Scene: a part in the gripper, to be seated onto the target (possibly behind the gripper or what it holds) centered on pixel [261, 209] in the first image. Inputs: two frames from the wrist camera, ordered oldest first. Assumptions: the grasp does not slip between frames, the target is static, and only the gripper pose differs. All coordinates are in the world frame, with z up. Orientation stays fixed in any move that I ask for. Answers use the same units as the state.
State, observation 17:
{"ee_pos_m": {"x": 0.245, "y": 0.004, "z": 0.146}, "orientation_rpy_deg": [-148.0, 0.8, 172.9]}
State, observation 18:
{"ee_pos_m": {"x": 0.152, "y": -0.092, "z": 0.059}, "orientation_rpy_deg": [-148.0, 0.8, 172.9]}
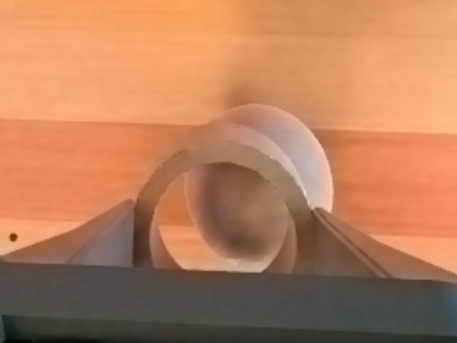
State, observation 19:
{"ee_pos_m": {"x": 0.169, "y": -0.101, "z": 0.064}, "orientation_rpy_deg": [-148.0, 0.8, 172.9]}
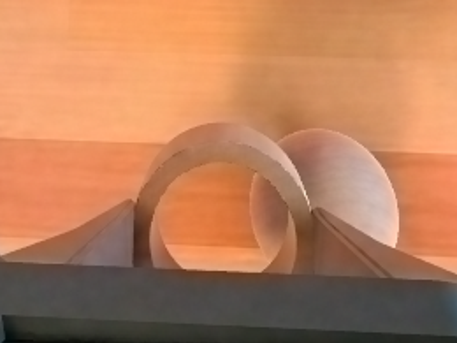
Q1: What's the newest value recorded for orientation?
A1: [-148.0, 0.8, 172.9]

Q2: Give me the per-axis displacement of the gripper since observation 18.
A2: {"x": 0.017, "y": -0.009, "z": 0.005}

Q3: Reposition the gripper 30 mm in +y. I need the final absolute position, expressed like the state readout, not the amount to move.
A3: {"x": 0.169, "y": -0.071, "z": 0.064}
